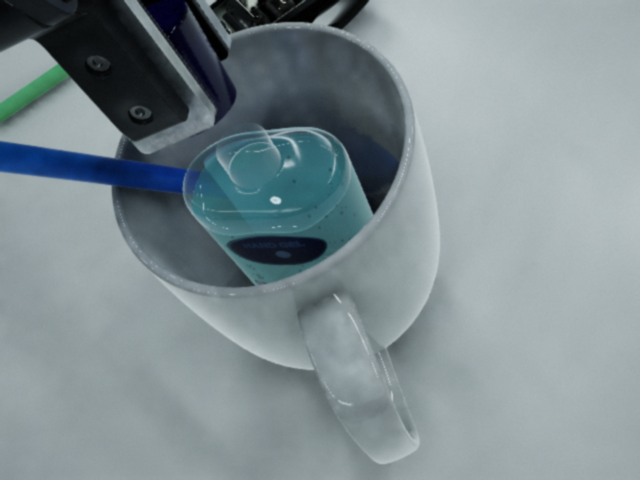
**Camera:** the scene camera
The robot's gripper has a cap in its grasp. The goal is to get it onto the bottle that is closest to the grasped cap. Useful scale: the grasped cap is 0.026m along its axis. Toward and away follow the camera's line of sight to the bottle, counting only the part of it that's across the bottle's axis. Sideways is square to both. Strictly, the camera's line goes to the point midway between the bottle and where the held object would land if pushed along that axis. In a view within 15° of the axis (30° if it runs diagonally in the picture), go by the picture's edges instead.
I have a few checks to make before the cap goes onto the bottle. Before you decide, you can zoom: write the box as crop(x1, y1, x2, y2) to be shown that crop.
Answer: crop(120, 20, 330, 230)
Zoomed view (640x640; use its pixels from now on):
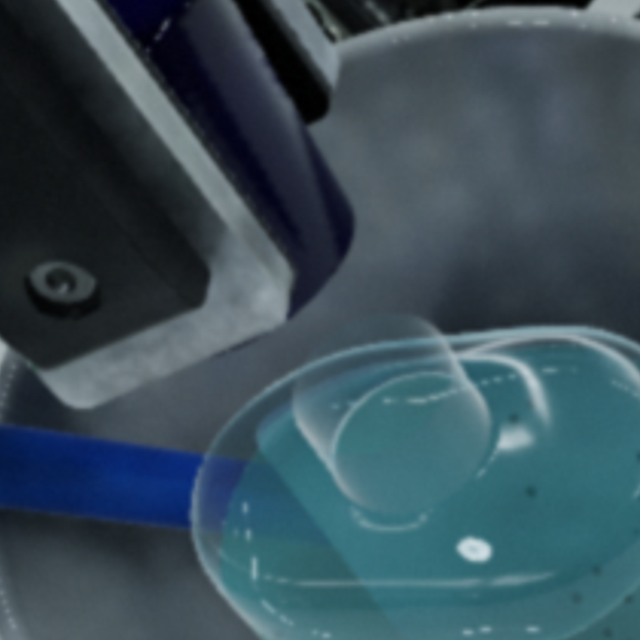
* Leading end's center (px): [239, 271]
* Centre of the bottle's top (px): [409, 446]
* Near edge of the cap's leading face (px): [277, 330]
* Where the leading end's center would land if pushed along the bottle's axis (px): [338, 417]

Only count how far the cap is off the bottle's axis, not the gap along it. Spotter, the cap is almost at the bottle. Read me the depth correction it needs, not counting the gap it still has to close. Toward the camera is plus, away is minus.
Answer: +8 mm

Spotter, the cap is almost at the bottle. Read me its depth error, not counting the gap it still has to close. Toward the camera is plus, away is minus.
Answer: -8 mm

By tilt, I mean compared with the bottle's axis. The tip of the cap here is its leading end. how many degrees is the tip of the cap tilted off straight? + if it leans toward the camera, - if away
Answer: +14.9°

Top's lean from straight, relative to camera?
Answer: 14.9° away from the camera.
